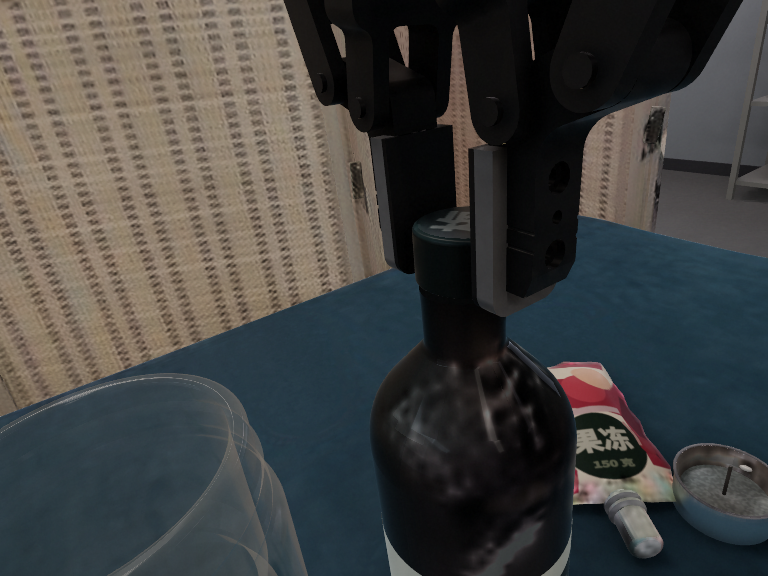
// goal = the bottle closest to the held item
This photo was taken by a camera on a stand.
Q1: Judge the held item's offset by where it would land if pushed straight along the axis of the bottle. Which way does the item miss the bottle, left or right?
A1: right
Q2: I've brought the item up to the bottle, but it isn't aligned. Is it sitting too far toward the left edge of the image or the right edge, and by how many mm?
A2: The right edge, 2.7 mm
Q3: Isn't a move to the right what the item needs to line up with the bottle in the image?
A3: No
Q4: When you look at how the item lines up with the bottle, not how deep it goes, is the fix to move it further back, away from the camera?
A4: Yes
